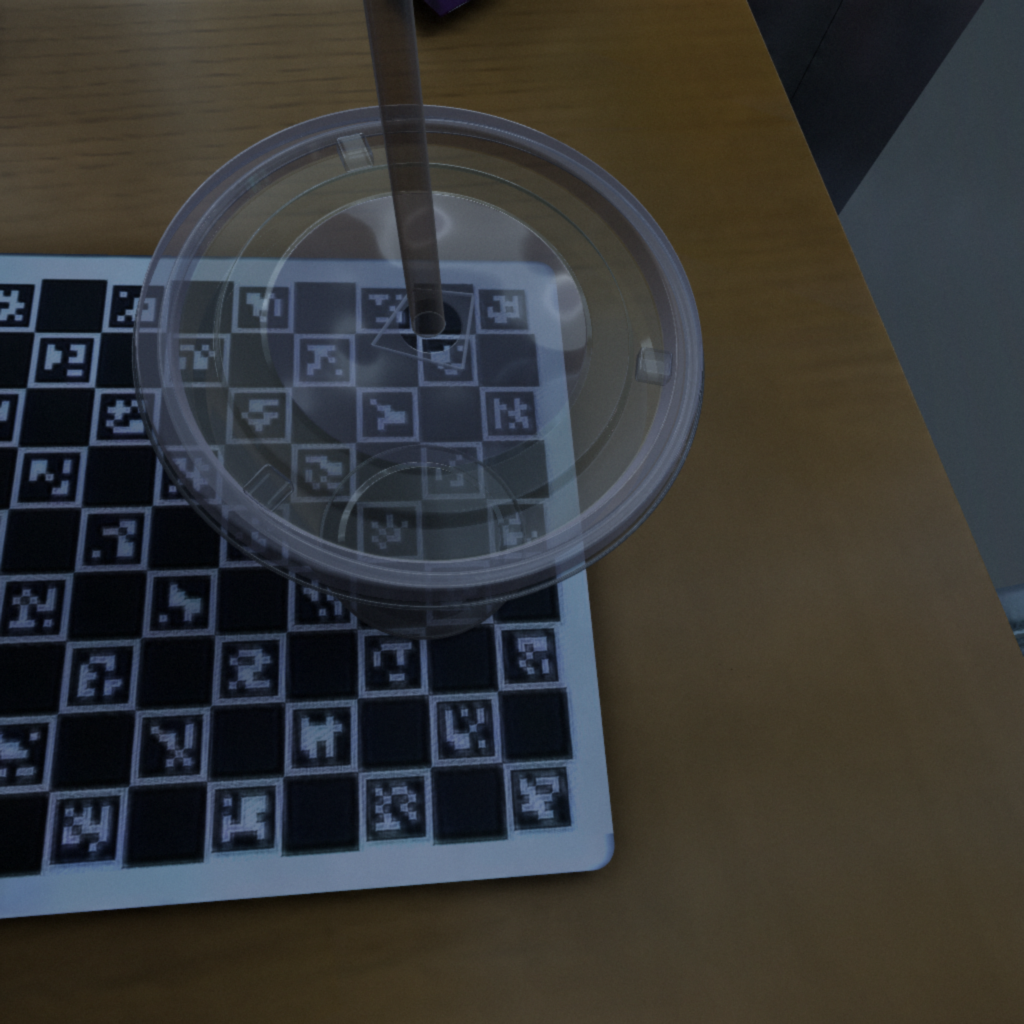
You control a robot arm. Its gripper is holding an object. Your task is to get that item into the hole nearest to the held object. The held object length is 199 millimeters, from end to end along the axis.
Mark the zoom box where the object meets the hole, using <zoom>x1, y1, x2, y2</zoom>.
<zoom>270, 130, 540, 400</zoom>
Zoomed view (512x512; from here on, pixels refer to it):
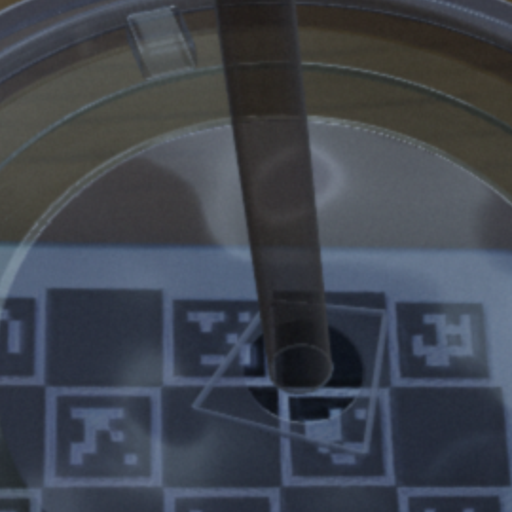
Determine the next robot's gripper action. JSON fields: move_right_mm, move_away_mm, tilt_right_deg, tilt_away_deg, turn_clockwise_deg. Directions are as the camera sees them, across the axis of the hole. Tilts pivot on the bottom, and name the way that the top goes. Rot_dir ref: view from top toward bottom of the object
{"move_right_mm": 0.1, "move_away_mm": -0.2, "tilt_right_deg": 7, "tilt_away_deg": -8, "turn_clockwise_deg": 0}
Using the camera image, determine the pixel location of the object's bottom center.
(300, 369)
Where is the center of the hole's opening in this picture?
(300, 379)
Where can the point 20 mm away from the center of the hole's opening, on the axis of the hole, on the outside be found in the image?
(308, 240)
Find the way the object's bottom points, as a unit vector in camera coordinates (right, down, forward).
[0.00, 0.50, 0.87]
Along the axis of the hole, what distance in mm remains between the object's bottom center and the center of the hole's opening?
1 mm
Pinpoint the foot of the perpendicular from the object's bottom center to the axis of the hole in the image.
(300, 371)
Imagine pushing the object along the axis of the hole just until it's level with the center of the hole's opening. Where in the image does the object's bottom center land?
(299, 378)
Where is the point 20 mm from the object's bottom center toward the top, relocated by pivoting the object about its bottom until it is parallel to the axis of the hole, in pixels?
(308, 228)
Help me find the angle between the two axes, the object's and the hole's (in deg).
10
